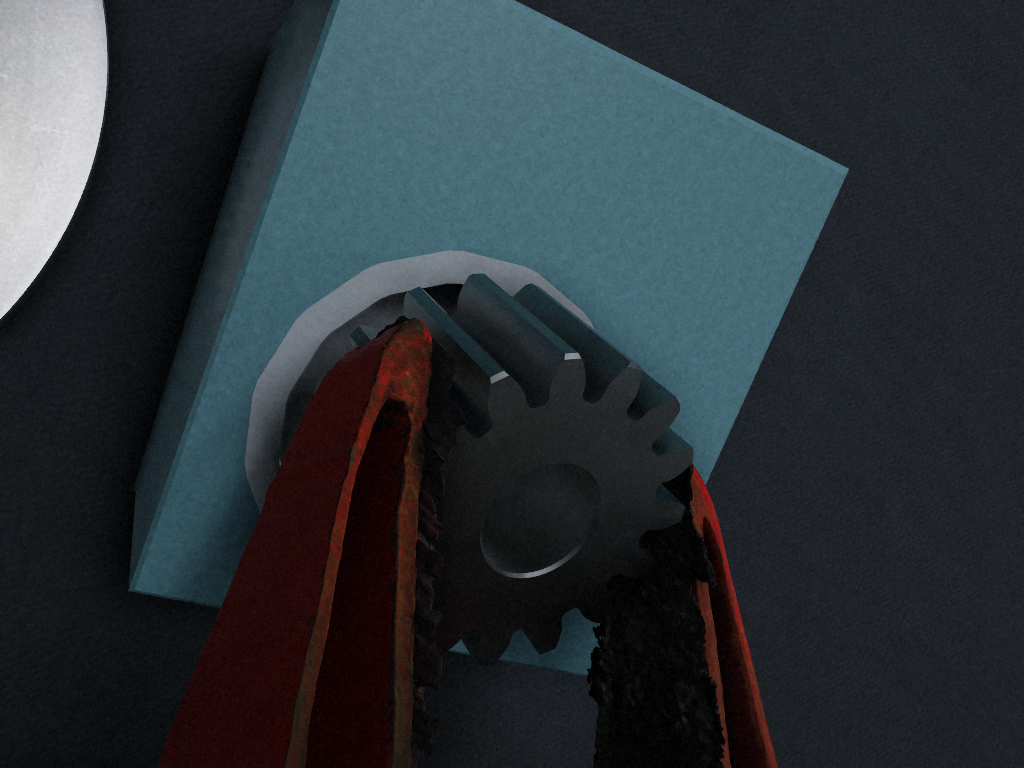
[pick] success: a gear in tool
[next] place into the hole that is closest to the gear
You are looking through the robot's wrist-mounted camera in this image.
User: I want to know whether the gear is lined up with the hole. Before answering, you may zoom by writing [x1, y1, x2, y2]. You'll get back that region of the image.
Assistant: [210, 50, 840, 680]
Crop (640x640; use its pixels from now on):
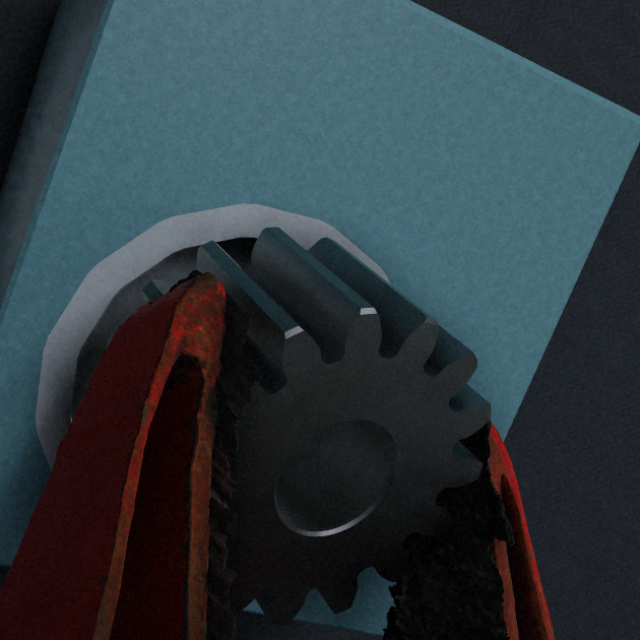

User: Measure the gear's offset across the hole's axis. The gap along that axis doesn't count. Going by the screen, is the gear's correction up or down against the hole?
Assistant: The correction is down on the screen.

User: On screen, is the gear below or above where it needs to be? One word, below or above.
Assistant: above

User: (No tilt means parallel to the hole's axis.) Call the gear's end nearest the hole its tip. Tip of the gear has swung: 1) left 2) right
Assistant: 1

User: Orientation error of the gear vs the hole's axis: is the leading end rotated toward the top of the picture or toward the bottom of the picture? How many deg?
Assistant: Up, 10°

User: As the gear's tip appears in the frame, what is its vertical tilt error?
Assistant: Tip tilted up

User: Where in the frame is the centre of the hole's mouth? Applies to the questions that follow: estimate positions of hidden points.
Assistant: x=236, y=397

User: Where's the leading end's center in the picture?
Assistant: x=251, y=375

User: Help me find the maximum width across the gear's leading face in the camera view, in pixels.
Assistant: 319 px

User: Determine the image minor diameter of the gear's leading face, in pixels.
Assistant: 250 px

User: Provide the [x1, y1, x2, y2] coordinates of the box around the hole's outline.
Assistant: [71, 237, 385, 541]

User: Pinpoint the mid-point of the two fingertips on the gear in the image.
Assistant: x=312, y=400

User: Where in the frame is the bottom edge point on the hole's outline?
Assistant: x=240, y=541

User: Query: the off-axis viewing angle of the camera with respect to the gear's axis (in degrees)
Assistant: 38°

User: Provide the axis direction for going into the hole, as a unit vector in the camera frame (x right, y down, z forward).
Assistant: [-0.32, -0.30, 0.90]

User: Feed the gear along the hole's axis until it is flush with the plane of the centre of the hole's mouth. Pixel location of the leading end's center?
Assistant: x=242, y=364

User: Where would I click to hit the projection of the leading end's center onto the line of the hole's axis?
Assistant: x=245, y=409

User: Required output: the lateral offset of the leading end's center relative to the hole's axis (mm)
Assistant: 5 mm
